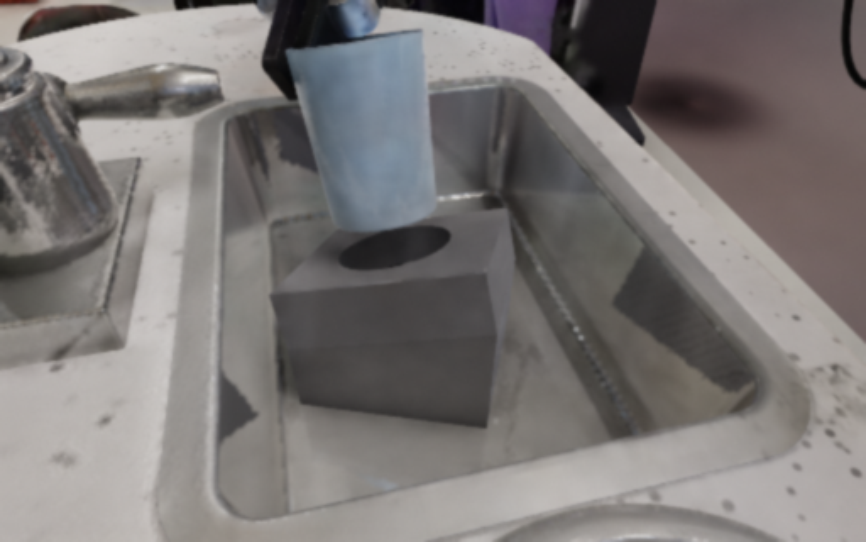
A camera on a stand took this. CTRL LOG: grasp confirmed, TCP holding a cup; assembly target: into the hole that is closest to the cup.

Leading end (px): [385, 214]
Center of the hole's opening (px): [394, 246]
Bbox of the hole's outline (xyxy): [338, 225, 450, 270]
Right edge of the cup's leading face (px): [436, 205]
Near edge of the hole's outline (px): [399, 265]
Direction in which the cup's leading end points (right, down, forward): [0.13, 0.90, 0.41]
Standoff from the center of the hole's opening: 13.9 mm
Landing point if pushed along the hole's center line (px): [393, 246]

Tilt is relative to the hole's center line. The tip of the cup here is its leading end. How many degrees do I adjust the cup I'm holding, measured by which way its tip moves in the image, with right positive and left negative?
4°

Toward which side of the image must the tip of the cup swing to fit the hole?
Right

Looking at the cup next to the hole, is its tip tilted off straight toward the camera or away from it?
Its tip is tilted off away from the camera.

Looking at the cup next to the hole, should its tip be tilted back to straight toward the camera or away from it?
Its tip should be tilted back toward the camera.

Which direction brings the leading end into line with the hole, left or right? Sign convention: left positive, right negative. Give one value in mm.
-0.6
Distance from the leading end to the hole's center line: 0.8 mm
